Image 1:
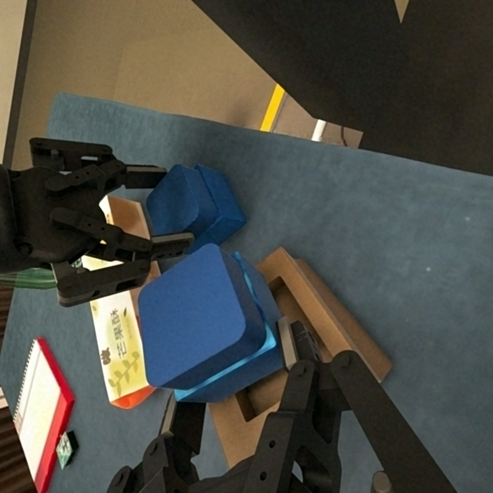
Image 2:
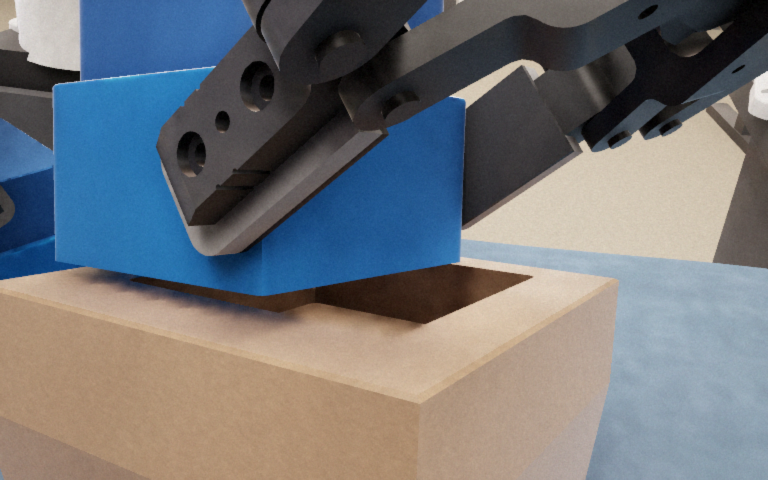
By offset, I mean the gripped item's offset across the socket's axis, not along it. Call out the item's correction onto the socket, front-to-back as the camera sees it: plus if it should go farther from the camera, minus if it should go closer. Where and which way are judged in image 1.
-17 mm
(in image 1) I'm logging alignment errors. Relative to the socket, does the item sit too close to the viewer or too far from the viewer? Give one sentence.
It sits too far from the viewer.
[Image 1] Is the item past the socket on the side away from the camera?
Yes
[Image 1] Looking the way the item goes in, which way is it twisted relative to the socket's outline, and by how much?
Clockwise, 5°
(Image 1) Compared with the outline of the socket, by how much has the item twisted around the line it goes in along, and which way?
Clockwise, 5°.
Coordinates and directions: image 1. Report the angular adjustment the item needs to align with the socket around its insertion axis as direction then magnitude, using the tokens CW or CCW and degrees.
CCW 5
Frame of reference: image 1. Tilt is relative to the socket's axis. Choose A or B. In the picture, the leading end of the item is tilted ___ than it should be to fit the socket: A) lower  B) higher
A
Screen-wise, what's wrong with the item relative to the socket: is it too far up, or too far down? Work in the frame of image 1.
It's too far up on the screen.
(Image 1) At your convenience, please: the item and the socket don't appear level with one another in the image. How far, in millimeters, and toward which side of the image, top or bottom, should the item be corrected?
Toward the bottom, 2 mm
